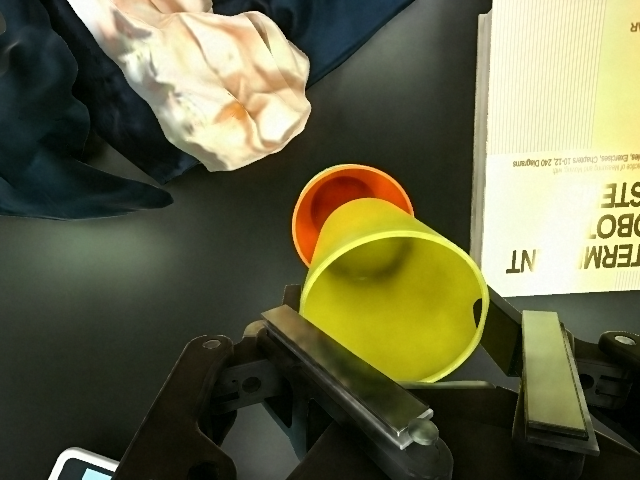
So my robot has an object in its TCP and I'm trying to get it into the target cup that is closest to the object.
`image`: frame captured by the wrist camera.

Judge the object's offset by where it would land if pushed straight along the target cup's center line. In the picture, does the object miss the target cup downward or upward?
It misses downward in the picture.

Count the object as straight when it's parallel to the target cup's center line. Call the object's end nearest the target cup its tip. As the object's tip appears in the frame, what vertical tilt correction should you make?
Tip tilted down

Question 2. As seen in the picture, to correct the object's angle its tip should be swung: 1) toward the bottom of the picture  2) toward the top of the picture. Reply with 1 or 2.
1

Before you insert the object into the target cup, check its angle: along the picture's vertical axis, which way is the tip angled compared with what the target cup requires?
Up

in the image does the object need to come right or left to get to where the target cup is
left

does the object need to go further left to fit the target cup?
yes
